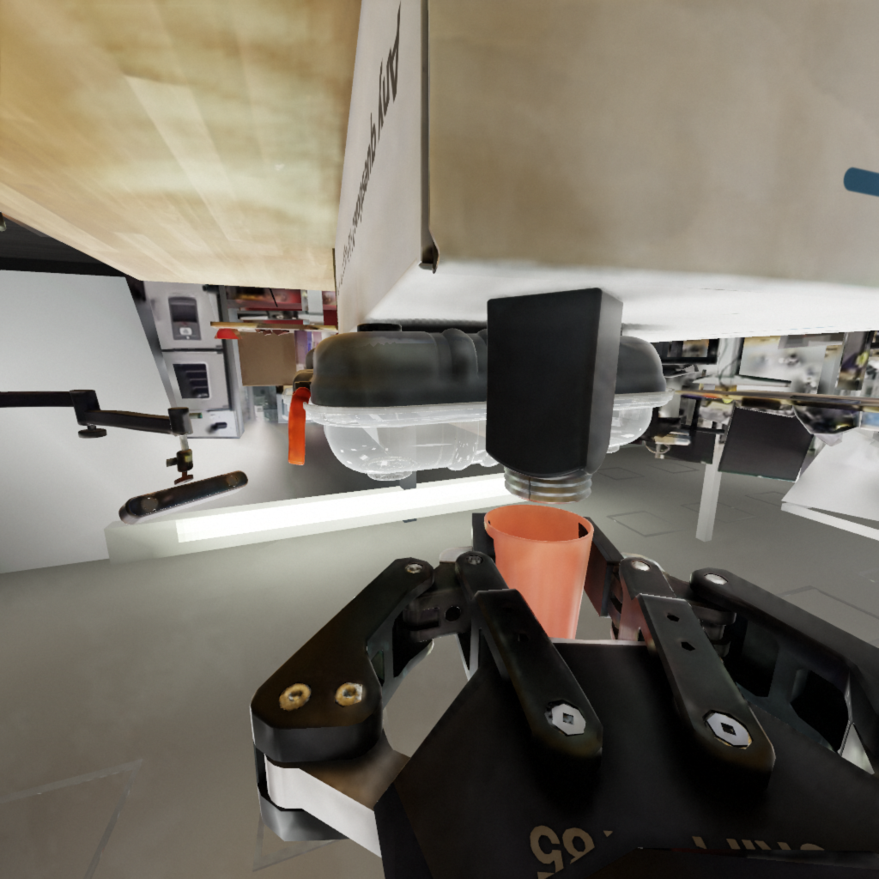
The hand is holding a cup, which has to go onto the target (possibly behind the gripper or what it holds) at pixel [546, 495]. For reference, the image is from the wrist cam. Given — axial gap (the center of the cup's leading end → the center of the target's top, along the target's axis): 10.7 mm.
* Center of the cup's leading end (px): [537, 519]
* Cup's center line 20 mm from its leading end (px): [535, 569]
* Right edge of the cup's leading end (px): [594, 525]
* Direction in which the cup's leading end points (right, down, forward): [0.00, -0.99, -0.13]
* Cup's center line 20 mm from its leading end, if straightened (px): [534, 567]
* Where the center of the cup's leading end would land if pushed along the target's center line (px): [538, 493]

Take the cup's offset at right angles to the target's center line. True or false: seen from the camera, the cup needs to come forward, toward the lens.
True

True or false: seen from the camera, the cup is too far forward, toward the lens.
False

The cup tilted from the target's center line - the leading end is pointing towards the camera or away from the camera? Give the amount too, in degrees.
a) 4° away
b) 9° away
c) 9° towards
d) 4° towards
a

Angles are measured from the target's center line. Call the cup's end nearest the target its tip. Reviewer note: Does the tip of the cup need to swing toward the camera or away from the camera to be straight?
The tip needs to swing 4° toward the camera.
